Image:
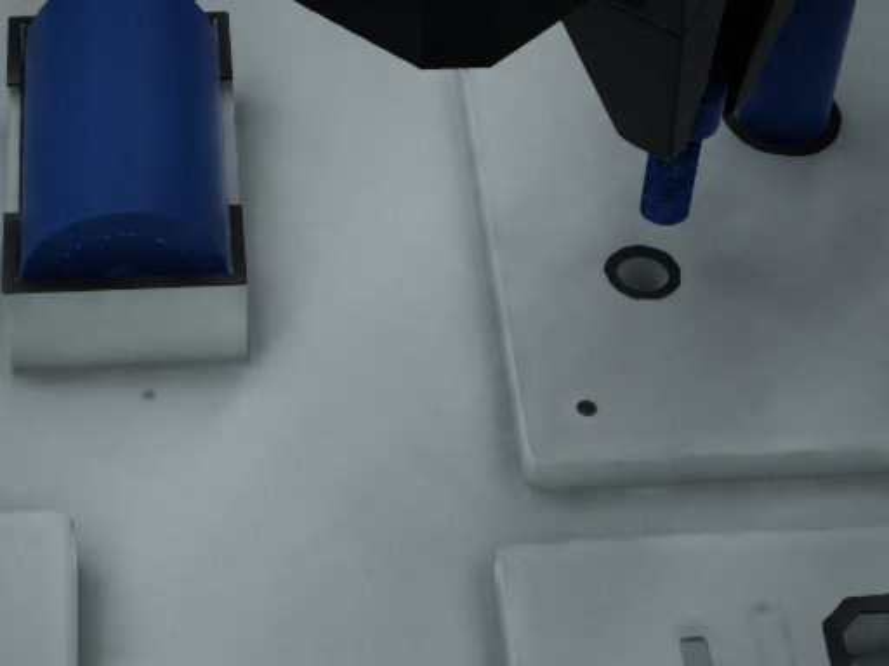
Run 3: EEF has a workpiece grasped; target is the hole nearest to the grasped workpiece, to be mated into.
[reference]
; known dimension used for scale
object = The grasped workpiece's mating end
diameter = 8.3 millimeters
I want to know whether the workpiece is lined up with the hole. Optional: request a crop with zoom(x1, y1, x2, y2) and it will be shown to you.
zoom(540, 90, 780, 330)
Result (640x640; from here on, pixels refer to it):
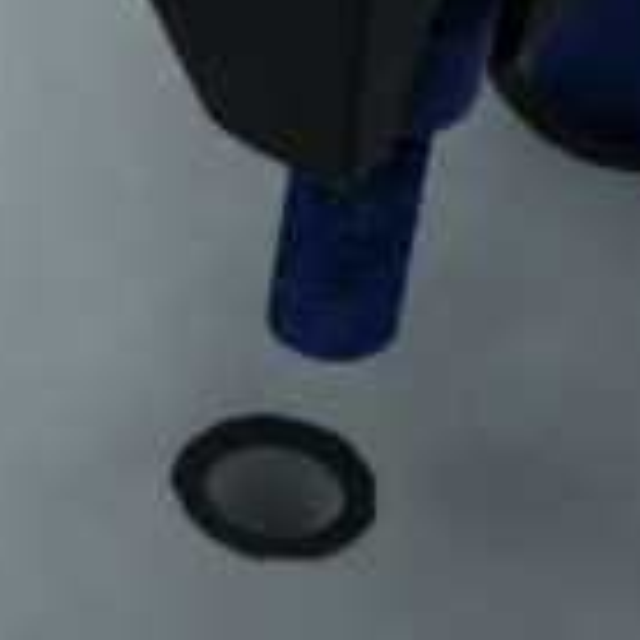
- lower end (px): (331, 323)
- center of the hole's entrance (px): (275, 486)
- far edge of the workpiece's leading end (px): (339, 280)
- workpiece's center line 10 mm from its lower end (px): (353, 202)
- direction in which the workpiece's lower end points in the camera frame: [-0.07, 0.71, 0.70]
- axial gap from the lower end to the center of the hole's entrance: 11.0 mm
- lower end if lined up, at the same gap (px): (297, 367)
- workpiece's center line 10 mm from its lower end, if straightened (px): (352, 210)
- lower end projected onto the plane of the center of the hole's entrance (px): (308, 443)
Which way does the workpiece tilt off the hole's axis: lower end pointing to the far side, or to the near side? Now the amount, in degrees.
near side, 4 degrees
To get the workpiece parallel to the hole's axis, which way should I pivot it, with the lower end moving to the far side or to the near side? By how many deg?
far side, 4 degrees
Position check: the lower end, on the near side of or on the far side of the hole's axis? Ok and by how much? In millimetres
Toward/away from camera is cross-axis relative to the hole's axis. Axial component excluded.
far side, 4.3 mm
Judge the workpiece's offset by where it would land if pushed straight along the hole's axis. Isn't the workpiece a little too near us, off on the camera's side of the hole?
No
